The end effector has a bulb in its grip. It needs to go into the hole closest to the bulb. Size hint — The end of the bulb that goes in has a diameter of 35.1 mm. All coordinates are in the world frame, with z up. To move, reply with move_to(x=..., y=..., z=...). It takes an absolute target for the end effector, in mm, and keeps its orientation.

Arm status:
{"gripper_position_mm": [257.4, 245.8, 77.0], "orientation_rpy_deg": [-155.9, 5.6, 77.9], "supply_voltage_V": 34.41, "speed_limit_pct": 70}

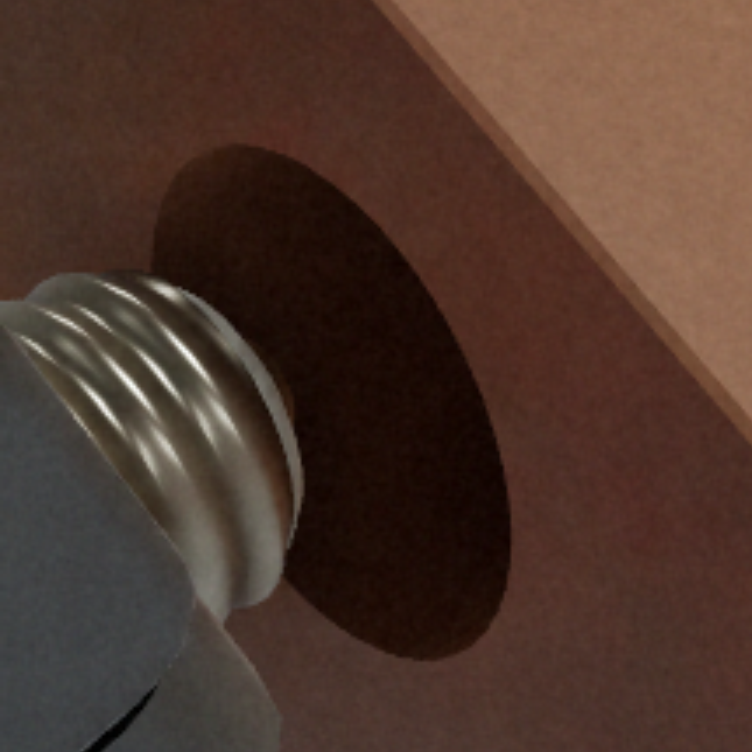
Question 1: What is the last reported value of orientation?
[-155.9, 5.6, 77.9]
